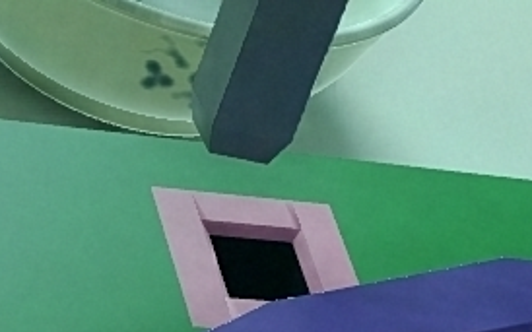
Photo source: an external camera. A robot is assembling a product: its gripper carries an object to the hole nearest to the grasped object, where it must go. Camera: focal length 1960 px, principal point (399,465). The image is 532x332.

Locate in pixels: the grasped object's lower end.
(229,143)
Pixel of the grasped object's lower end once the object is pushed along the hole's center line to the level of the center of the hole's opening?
(194,231)
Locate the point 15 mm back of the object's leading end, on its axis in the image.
(274,28)
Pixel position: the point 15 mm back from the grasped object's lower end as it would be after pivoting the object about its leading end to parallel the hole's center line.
(271,40)
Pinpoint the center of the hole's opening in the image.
(264,262)
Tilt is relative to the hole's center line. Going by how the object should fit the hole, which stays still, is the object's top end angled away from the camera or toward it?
The top end is angled 12 degrees away from the camera.
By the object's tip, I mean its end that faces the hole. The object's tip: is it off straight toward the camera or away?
Toward, by 12°.
